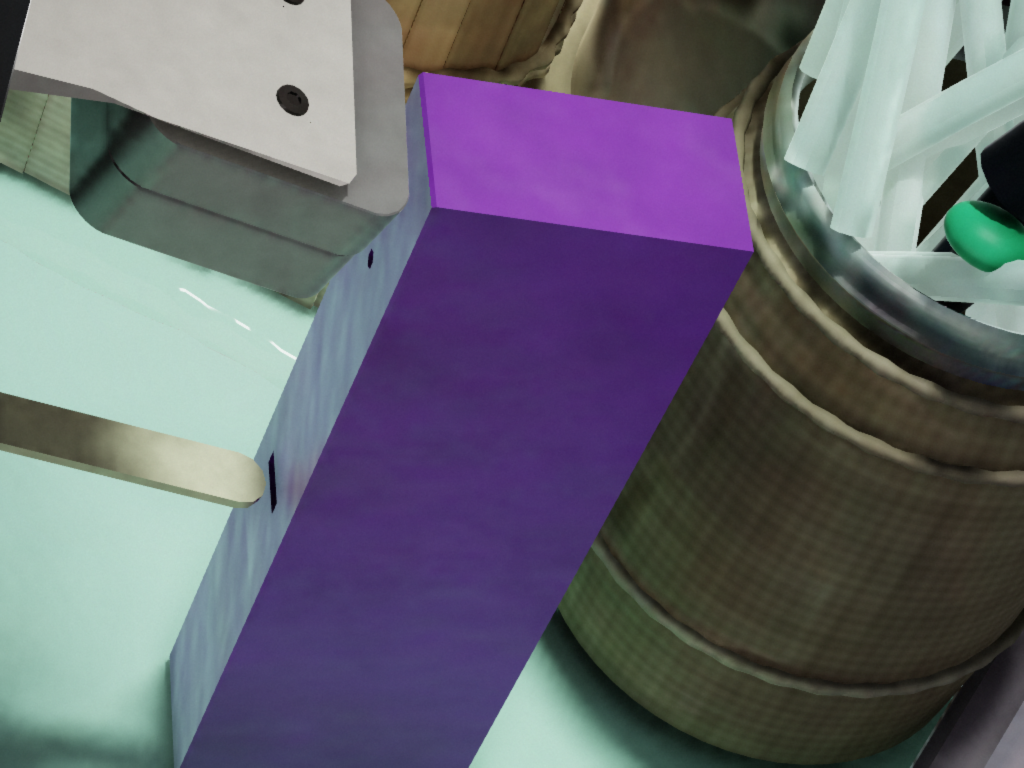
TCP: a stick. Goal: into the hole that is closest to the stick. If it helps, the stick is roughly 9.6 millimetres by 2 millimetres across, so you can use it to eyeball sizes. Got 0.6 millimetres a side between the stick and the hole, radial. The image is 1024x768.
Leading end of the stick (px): (263, 486)
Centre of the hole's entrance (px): (272, 482)
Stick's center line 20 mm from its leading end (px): (151, 458)
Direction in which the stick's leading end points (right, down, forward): [0.88, 0.24, 0.41]
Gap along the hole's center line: 2.2 mm
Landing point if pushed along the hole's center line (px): (276, 488)

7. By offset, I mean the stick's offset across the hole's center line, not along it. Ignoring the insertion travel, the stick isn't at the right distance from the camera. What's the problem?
It's too close to the camera.

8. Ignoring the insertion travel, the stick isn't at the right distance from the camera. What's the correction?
Move it farther from the camera.

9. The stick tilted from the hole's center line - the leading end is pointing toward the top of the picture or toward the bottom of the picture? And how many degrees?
7° down

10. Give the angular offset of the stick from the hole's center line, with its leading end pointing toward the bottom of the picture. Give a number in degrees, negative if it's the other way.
+7

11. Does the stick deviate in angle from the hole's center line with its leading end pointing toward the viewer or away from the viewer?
Away

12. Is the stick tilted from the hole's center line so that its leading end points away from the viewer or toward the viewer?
Away
